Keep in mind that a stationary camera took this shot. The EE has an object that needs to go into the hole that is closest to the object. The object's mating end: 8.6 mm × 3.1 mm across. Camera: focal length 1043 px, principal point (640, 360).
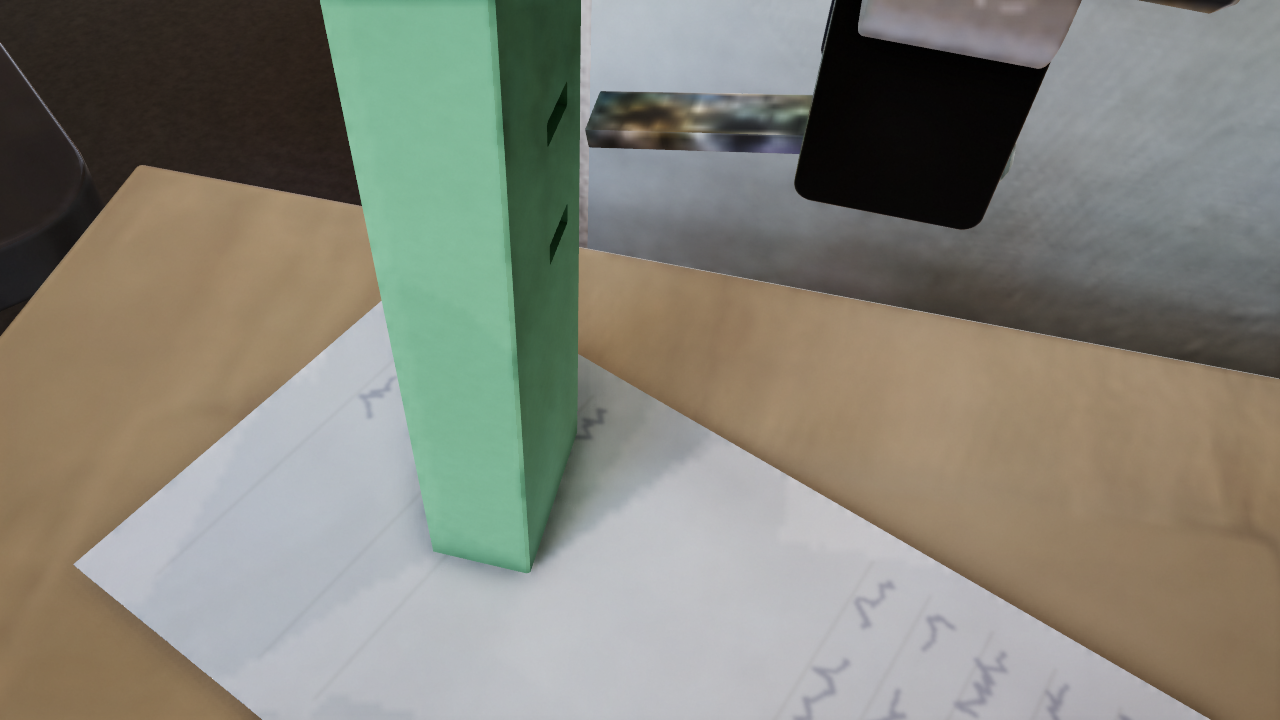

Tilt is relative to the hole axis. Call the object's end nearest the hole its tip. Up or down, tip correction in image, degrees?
Up 8°

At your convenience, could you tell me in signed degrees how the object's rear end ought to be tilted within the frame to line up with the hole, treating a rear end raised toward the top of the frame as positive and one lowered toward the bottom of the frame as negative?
-8°

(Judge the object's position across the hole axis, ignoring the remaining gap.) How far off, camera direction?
5.7 mm too far from the camera.

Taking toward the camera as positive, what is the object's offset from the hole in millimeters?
-5.7 mm

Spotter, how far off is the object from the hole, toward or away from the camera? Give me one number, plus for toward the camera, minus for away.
-5.7 mm

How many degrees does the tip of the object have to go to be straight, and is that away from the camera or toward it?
7°, toward the camera

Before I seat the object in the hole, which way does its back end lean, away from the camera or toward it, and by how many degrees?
Toward the camera, by 7 degrees.

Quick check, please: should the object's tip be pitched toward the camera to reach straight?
Yes
